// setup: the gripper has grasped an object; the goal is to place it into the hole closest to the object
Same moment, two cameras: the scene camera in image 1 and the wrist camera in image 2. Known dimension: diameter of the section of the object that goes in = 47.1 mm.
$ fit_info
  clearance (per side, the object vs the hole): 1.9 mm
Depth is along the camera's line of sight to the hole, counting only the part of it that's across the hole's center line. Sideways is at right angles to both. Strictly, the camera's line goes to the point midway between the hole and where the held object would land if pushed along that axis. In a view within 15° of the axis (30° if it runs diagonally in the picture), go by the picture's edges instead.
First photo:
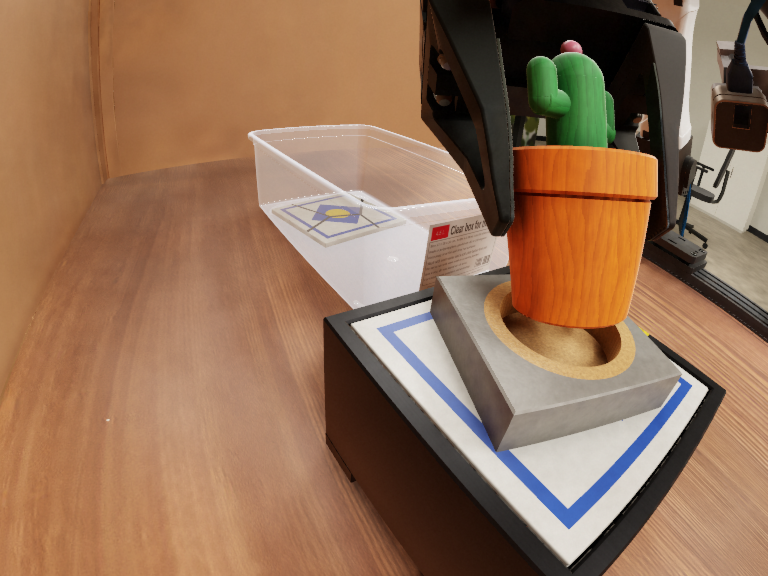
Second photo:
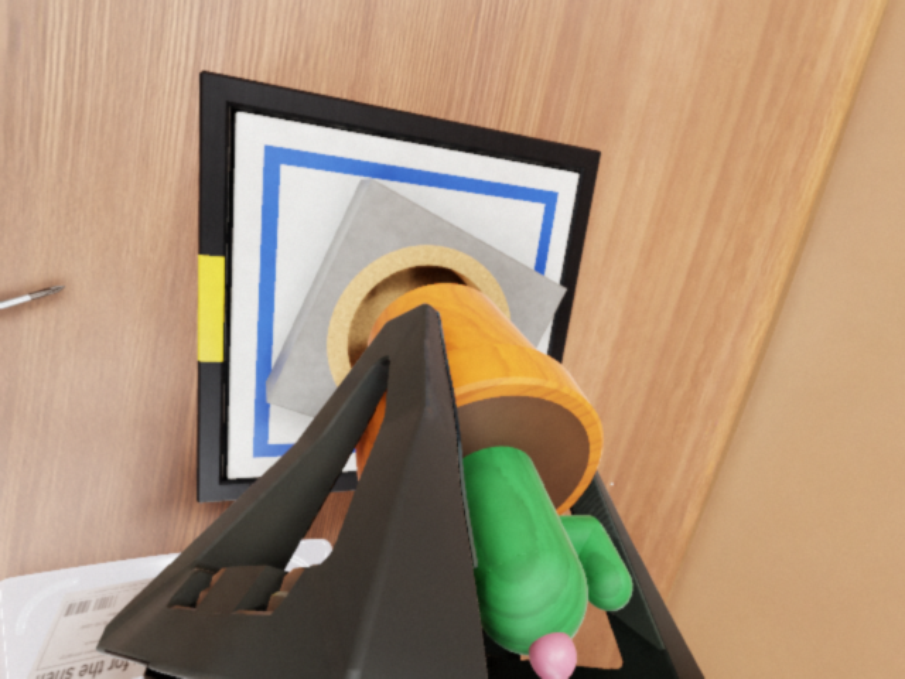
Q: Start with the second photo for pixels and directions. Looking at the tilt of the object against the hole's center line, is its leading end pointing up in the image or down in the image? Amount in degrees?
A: 17° up

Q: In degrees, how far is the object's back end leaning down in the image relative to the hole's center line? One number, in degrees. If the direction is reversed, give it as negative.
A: 17

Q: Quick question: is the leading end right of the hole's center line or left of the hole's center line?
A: right

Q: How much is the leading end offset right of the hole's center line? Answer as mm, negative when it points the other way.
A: 1.7

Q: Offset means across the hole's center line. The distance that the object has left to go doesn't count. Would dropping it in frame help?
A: Yes

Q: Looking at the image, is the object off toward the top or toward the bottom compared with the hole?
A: It's off toward the top of the image.

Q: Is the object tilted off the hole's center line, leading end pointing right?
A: yes

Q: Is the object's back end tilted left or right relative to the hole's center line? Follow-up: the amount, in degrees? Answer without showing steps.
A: 6° left
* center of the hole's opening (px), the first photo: (562, 321)
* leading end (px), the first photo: (569, 308)
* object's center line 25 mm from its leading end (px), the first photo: (575, 241)
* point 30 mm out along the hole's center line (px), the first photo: (587, 252)
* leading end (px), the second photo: (437, 344)
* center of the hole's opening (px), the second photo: (425, 342)
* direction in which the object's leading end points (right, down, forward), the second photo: [-0.23, -0.55, 0.80]
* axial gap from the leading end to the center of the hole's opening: 7.7 mm
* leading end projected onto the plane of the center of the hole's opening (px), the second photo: (430, 337)
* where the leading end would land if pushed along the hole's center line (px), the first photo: (563, 325)

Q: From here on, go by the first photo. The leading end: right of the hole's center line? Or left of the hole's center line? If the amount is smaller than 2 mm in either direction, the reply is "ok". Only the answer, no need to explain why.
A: ok
